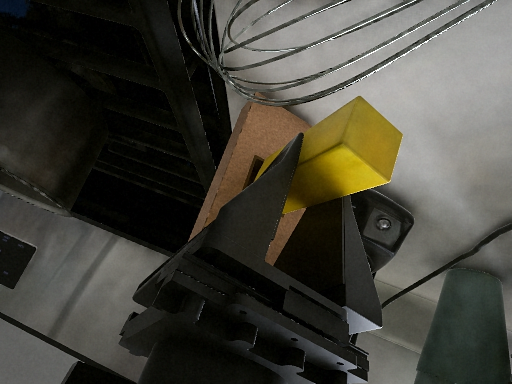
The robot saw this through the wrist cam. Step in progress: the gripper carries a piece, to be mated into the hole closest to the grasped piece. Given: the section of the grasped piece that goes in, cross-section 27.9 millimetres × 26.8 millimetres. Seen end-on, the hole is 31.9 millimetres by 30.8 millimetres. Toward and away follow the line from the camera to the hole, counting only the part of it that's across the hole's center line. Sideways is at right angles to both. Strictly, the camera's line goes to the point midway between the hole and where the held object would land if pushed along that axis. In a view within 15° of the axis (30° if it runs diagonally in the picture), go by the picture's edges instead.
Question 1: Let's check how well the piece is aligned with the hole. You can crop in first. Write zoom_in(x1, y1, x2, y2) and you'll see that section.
zoom_in(180, 70, 430, 320)
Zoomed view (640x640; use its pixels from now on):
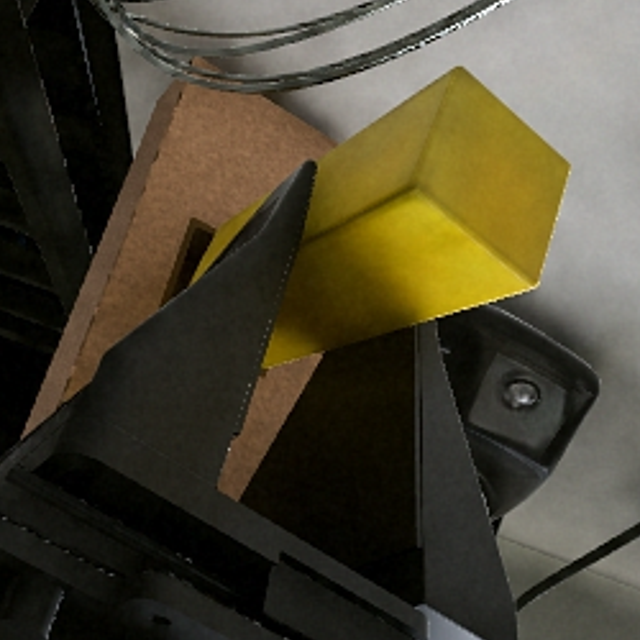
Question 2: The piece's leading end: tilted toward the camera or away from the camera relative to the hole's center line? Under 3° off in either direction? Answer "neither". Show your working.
If it were straight, the piece would be seen about 33° from end-on
It's seen about 33° from end-on
Its tail end leans 33 - 33 = 0°
Answer: neither
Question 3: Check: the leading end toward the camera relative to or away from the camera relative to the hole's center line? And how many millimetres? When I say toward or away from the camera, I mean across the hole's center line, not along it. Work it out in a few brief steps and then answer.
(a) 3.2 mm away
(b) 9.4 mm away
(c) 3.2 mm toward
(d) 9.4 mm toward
Leading end at (241, 297), hole at (228, 297)
Gap along the axis ≈ 20.3 mm
Pushed straight in, it lands at (205, 315)
Its miss has a component of 28.8 px toward the camera
Scale that way ≈ 3.08 px/mm
Offset = 28.8 / 3.08 = 9.4 mm
Answer: d
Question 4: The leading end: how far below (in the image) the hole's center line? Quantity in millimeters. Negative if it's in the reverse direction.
1.6
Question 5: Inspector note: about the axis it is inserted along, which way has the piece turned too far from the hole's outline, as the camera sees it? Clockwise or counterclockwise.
clockwise
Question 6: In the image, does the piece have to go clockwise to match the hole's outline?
No.
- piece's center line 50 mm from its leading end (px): (369, 236)
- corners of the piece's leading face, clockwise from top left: (218, 224), (301, 285), (264, 371), (174, 310)
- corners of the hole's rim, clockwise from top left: (195, 225), (287, 274), (260, 369), (162, 321)
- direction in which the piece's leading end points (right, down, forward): [-0.45, 0.22, 0.87]
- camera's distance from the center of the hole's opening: 21.2 cm
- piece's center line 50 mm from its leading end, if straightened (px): (367, 233)
